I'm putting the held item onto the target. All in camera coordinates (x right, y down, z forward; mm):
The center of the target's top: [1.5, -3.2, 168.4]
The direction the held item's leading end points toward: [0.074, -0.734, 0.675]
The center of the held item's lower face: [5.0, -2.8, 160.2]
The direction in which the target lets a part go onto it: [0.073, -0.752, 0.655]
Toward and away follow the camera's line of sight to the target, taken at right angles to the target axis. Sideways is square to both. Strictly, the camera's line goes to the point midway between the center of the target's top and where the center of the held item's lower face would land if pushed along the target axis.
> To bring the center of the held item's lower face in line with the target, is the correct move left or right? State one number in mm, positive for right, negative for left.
-3.6
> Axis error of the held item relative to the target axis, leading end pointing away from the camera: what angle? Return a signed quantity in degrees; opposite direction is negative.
2
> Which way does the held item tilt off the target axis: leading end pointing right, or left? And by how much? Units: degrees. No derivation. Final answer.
0°
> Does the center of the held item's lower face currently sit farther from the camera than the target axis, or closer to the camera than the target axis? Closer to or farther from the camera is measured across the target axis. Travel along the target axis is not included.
Closer
